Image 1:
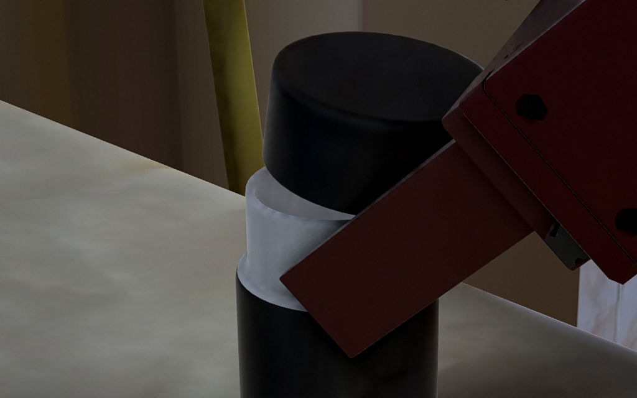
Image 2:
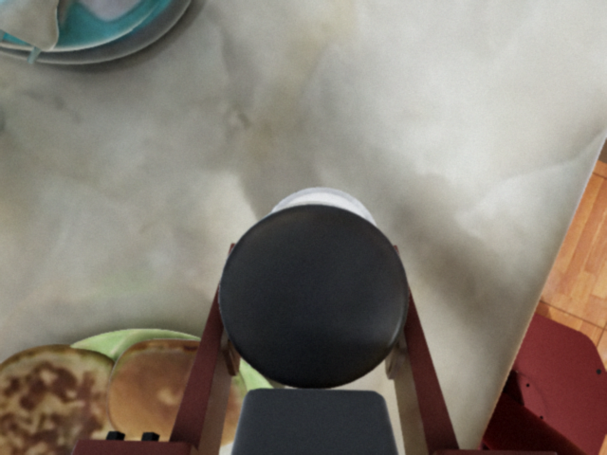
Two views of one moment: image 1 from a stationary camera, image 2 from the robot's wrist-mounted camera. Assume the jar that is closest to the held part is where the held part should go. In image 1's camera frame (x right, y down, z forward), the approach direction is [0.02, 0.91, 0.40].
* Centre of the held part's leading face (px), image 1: [372, 165]
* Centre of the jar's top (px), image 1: [336, 184]
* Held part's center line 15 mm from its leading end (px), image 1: [381, 105]
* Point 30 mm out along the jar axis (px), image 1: [334, 61]
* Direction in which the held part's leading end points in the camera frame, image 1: [-0.12, 0.88, 0.47]
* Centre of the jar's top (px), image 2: [320, 247]
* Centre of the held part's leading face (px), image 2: [312, 278]
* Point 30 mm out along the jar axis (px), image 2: [327, 249]
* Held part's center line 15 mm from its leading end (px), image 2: [313, 292]
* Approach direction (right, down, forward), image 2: [-0.01, 0.03, 1.00]
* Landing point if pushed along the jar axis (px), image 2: [311, 276]
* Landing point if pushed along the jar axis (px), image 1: [372, 195]
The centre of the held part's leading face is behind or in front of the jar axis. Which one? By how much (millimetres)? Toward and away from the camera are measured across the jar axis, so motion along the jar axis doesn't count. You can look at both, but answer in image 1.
6 mm in front
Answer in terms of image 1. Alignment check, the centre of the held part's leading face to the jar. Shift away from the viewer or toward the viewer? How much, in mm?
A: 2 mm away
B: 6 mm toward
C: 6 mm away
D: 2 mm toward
C
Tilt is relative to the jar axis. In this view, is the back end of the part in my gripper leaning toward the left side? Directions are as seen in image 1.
No
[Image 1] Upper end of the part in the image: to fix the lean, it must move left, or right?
left
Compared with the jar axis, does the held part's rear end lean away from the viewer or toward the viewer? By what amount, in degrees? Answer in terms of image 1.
4 degrees toward
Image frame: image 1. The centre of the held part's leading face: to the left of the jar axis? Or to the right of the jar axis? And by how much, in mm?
8 mm right
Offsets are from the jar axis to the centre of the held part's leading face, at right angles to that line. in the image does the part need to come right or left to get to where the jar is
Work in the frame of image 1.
left
